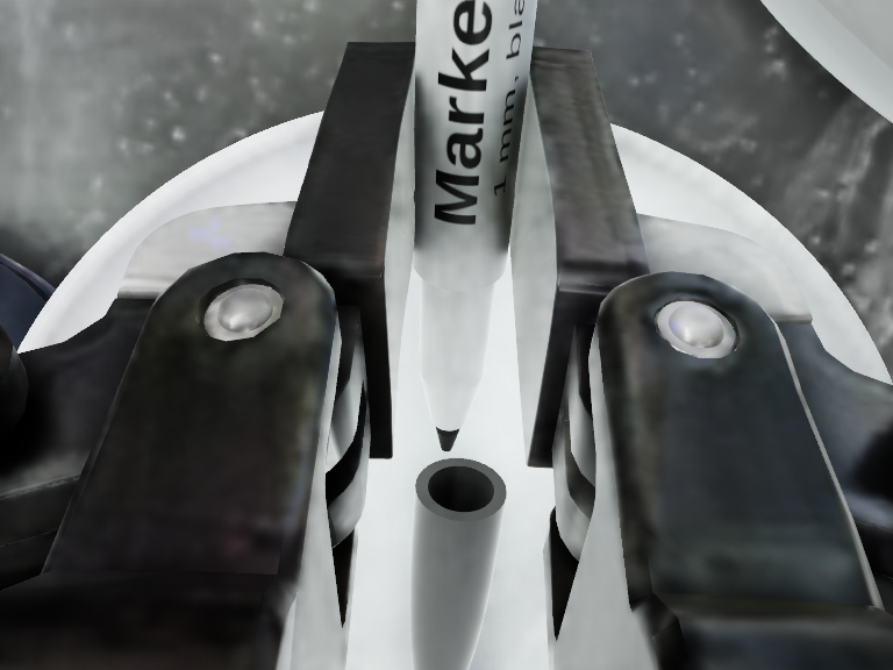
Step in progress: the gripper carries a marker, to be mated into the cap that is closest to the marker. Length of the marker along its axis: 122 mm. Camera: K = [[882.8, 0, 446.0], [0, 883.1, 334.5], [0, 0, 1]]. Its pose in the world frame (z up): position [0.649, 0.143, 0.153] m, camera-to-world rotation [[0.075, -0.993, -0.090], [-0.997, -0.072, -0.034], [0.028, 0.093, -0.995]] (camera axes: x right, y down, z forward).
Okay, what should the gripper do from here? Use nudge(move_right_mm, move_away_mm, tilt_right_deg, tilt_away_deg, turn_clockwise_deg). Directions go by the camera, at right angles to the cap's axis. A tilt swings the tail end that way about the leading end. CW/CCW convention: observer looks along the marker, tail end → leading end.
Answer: nudge(2.6, -3.5, 1, 12, 0)
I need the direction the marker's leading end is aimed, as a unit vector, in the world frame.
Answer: [-0.77, -0.03, -0.64]
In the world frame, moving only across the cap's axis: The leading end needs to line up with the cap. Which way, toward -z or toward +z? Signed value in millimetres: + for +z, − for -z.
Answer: 3.2
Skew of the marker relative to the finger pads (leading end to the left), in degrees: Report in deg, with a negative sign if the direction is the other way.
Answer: 1
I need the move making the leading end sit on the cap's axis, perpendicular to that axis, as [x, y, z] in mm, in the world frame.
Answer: [-1.7, -2.4, 3.2]
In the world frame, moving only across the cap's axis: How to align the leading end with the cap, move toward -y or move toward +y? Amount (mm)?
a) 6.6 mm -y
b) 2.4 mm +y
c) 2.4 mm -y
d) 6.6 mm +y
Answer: c
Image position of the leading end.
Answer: [446, 449]
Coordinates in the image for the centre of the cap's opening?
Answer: [461, 488]
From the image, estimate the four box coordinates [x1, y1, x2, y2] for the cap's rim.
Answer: [428, 466, 494, 512]
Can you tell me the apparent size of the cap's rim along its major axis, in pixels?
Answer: 67
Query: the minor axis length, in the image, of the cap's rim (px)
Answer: 46
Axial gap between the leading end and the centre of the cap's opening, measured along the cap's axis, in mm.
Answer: 3.8 mm
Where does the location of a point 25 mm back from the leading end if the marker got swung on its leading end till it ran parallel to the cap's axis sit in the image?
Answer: [461, 297]
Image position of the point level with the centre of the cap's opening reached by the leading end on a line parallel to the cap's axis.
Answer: [444, 469]
